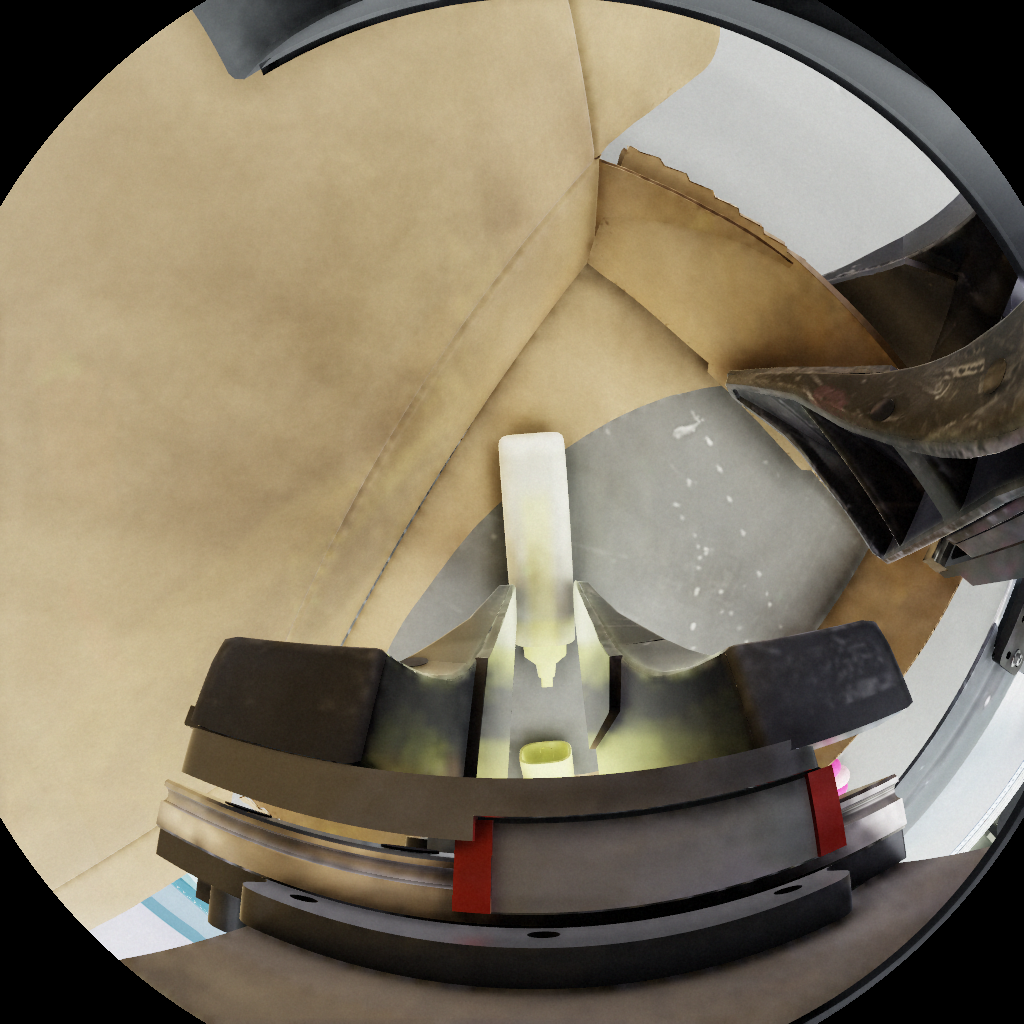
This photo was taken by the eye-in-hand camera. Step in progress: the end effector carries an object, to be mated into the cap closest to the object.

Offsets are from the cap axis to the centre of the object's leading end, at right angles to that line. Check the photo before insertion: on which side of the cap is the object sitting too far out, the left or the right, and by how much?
The right, 5.3 mm
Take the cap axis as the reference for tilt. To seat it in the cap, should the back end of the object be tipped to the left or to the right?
left
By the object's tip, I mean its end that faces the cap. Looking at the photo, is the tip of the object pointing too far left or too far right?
It's pointing too far left.
